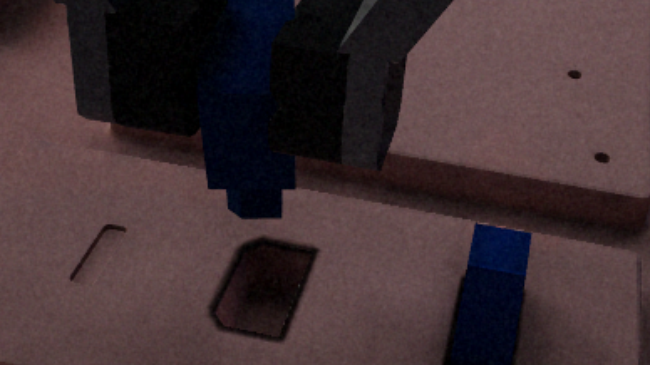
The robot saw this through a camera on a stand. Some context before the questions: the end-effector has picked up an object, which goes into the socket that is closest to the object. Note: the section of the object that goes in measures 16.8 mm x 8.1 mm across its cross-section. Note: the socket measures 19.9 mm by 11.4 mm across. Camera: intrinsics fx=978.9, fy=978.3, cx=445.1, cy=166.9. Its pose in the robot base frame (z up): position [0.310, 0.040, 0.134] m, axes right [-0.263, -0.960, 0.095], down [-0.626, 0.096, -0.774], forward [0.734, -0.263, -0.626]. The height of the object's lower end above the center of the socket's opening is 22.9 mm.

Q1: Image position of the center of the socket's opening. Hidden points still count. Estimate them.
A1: [262, 284]

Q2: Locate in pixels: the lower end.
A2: [256, 178]

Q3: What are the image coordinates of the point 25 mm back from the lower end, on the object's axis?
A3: [249, 45]

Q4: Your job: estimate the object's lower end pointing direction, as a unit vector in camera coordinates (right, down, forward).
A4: [-0.10, 0.71, 0.70]

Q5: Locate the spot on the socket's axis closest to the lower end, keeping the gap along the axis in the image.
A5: [259, 178]

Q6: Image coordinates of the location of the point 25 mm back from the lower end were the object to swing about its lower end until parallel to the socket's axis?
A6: [251, 35]

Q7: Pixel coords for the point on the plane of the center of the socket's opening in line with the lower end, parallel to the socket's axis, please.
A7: [260, 284]

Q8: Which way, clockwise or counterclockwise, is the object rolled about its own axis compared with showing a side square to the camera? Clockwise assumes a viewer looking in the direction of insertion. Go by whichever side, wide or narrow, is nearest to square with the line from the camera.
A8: clockwise

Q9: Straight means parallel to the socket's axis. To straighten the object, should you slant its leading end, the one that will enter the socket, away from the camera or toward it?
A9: toward

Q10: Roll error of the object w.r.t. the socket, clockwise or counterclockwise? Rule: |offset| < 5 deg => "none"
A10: counterclockwise

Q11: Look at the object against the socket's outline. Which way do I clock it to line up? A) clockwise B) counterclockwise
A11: A

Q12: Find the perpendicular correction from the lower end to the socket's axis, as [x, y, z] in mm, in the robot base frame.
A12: [-0.2, -0.4, 0.0]

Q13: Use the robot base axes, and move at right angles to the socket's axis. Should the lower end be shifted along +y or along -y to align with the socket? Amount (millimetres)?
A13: 0 mm

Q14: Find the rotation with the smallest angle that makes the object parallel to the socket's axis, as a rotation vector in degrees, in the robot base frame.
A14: [1, 5, 0]

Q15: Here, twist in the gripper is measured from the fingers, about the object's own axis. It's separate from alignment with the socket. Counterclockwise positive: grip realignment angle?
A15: -15°

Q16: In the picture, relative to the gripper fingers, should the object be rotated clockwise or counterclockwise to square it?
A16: It should be rotated clockwise.

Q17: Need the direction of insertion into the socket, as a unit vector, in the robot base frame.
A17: [0.00, 0.00, -1.00]

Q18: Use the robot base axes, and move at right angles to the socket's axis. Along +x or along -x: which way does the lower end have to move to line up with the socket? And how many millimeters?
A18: 0 mm
